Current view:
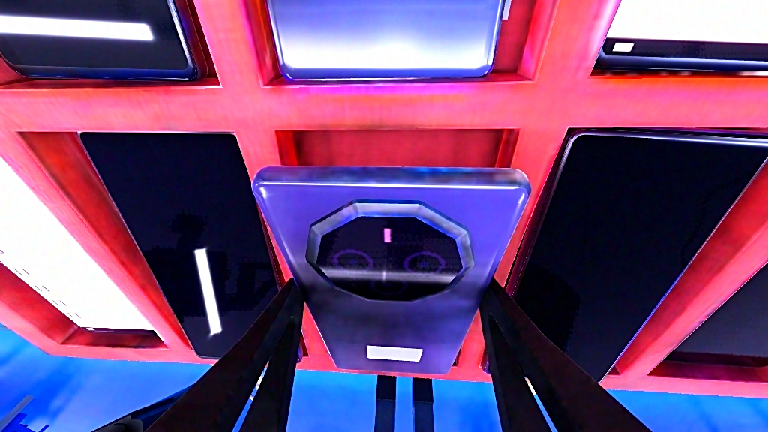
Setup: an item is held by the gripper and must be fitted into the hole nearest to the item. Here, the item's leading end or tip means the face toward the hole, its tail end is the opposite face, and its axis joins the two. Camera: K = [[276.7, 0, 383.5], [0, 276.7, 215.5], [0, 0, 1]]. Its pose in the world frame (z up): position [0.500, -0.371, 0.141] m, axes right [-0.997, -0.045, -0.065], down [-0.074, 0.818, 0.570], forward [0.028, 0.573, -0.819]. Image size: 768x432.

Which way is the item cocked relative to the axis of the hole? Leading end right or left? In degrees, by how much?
Left, 1 degree
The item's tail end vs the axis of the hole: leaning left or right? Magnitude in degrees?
Right, 1 degree
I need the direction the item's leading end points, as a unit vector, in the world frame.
[0.02, -0.18, -0.98]
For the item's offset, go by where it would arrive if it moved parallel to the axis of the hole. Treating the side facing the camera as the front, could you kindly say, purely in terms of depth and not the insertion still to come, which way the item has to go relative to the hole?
Toward the back
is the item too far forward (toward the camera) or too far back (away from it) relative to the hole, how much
too far forward, 2 mm
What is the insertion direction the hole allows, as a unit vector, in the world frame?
[0.00, 0.00, -1.00]
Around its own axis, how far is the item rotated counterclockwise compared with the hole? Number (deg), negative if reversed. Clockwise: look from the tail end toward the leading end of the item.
0
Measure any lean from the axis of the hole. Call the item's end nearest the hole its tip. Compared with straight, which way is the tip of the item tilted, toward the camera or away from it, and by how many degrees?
Toward the camera, 11°
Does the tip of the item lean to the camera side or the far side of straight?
It leans to the camera side, by 11°.
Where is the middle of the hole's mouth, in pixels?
[393, 282]
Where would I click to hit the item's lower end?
[390, 303]
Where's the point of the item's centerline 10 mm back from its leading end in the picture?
[390, 323]
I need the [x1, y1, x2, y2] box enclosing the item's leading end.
[255, 162, 528, 362]
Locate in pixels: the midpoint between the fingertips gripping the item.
[390, 283]
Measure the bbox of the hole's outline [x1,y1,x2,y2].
[273, 127, 521, 366]
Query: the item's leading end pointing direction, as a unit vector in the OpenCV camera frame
[0.06, -0.71, 0.70]
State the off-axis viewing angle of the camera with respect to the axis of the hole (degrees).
48 degrees
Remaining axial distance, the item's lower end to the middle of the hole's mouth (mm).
16 mm
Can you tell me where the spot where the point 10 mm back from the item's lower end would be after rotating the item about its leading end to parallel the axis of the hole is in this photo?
[389, 321]
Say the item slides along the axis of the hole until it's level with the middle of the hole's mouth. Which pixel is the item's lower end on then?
[392, 279]
